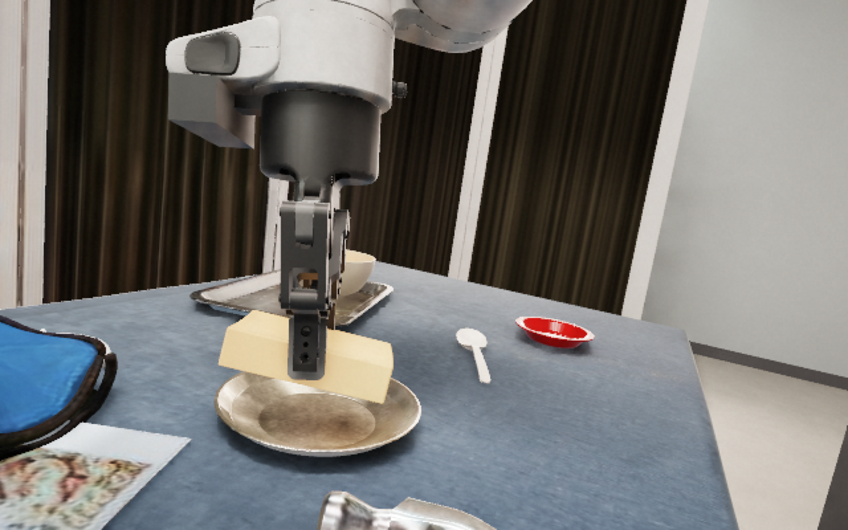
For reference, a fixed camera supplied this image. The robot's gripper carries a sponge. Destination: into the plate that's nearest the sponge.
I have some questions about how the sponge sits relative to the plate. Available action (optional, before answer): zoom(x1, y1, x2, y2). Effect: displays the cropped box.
zoom(50, 40, 540, 530)
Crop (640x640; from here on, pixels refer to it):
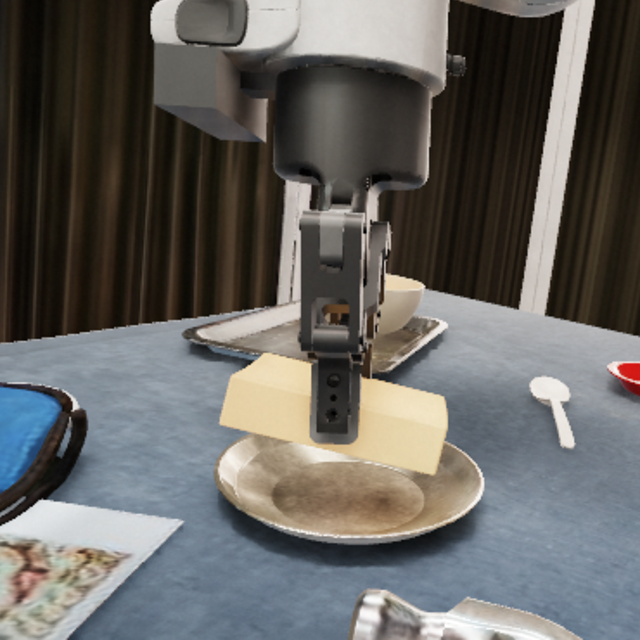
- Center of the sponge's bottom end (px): (338, 430)
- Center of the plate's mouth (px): (354, 467)
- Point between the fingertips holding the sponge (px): (342, 418)
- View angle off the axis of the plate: 65°
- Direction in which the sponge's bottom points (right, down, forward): [-0.26, 0.96, 0.04]
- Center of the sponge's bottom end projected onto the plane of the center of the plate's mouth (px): (333, 471)
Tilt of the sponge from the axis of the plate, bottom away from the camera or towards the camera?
Towards
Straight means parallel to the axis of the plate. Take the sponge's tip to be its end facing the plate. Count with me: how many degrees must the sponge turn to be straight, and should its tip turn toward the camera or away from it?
5 degrees, away from the camera.
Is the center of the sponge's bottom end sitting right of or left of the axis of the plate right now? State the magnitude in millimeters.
10 mm left
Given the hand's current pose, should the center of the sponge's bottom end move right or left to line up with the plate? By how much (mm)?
10 mm right
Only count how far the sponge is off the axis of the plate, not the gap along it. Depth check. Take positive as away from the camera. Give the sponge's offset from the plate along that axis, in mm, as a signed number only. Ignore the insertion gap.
-6
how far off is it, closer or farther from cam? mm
closer, 6 mm
